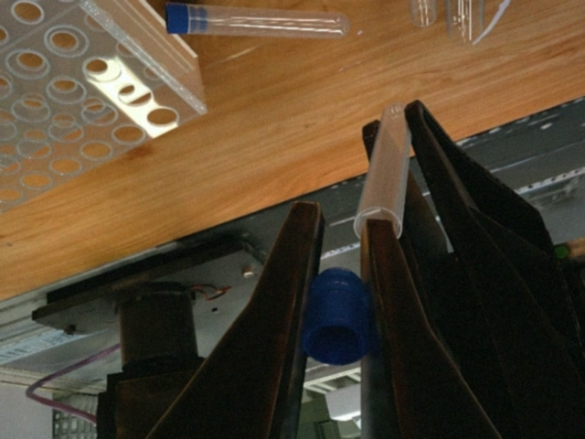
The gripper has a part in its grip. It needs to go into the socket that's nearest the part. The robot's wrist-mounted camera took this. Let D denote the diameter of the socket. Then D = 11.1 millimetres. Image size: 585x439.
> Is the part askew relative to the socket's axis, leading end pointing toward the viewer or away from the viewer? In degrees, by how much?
toward, 4.1°
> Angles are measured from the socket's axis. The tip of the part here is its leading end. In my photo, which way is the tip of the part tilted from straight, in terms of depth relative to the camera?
Toward the camera
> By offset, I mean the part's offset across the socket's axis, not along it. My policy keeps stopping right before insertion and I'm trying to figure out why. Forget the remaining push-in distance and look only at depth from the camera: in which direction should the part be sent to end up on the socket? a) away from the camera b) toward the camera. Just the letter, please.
a
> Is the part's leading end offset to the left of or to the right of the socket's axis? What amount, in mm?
left, 6 mm
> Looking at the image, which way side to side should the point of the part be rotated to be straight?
Right
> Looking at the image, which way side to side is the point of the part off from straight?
Left
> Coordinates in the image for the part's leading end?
(338, 282)
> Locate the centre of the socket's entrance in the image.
(377, 227)
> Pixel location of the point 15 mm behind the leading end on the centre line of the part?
(335, 338)
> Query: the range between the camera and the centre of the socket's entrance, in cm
13.8 cm
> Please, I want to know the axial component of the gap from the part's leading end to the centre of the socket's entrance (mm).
26 mm
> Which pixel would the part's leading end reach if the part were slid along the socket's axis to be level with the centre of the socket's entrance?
(354, 217)
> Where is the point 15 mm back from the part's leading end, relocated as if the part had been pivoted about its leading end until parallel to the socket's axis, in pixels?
(325, 332)
